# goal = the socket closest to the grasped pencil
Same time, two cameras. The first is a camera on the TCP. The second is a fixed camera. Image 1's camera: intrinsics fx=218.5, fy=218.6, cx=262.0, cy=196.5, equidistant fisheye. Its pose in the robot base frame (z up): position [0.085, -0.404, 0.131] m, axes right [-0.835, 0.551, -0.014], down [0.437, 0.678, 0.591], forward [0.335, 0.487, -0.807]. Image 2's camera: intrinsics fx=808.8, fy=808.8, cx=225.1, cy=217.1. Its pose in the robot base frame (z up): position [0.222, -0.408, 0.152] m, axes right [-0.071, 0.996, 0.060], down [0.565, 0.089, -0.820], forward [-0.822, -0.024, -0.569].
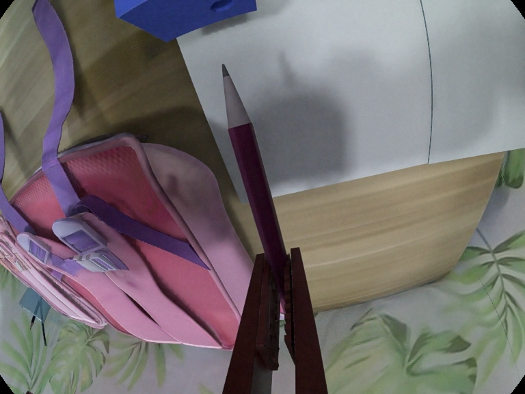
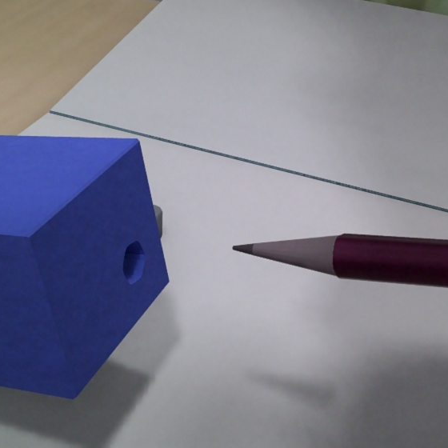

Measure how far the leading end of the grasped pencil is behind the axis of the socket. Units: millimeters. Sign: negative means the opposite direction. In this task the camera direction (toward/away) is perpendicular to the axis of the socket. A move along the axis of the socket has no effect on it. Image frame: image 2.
-8.2

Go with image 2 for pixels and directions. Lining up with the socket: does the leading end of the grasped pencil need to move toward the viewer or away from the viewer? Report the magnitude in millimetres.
8.2 mm away

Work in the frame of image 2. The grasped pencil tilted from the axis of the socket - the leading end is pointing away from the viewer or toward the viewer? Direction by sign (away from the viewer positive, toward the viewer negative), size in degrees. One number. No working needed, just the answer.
1

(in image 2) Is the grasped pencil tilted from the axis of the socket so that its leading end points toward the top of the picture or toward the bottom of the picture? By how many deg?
0°

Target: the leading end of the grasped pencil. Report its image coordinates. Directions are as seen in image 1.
(222, 64)

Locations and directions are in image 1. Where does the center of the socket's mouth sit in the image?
(222, 5)

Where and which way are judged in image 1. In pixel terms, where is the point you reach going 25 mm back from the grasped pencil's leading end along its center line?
(243, 137)

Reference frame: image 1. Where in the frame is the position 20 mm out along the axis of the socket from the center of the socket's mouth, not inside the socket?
(235, 50)

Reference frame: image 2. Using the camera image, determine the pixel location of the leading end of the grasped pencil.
(233, 247)

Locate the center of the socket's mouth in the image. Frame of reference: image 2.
(134, 262)

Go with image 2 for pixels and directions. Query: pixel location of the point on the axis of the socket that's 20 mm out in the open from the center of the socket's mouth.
(218, 270)

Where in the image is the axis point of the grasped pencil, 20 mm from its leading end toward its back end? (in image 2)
(333, 255)

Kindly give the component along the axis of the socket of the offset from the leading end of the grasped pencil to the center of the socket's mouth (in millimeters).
26.2

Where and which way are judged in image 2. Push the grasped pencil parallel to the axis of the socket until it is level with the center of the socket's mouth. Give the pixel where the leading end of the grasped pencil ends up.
(116, 238)

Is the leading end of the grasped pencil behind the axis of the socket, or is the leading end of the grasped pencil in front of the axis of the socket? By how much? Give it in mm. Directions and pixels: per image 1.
7.9 mm in front

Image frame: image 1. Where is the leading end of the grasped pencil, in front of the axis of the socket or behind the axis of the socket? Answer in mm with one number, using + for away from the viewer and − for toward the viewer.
-7.9
